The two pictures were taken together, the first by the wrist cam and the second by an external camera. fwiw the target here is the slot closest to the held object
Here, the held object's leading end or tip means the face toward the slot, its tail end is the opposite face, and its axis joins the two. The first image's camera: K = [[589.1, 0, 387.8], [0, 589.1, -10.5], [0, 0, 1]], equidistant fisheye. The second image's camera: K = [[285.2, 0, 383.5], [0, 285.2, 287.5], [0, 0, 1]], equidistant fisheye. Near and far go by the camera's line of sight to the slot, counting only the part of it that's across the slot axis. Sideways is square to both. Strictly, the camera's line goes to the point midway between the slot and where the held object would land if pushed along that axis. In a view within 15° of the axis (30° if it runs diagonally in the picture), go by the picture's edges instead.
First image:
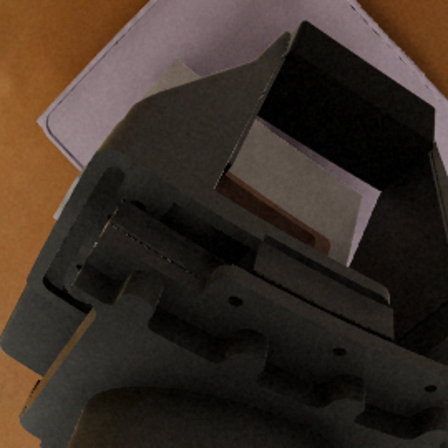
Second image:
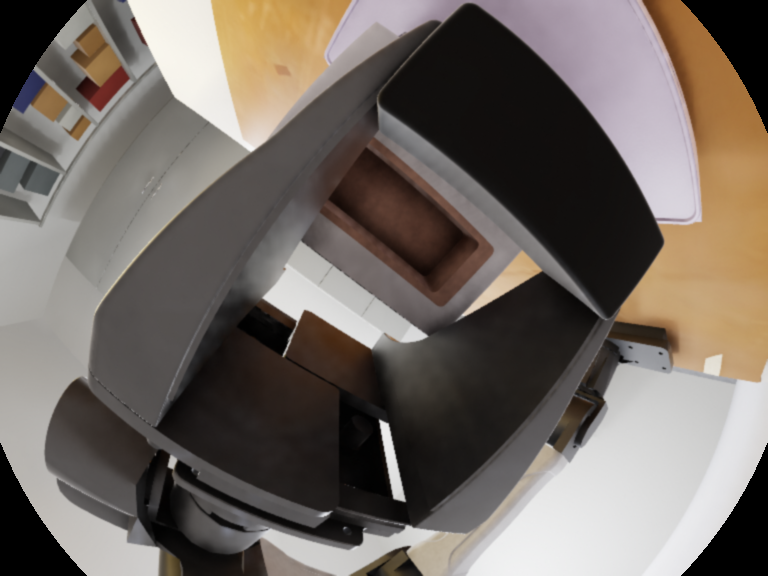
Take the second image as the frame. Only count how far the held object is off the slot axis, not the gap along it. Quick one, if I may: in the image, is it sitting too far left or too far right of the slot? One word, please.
right
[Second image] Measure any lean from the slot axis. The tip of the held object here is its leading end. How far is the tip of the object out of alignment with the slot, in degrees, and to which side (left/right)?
3 degrees, right
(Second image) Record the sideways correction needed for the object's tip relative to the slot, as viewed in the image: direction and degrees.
Left, 3°
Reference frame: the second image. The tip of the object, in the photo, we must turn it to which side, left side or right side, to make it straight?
left
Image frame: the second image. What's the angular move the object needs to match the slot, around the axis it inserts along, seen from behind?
4 degrees clockwise
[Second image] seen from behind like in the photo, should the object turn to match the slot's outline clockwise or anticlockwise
clockwise
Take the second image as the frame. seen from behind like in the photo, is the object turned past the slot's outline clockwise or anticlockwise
anticlockwise
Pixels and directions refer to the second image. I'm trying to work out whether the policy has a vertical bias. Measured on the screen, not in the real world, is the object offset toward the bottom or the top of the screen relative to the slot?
Top
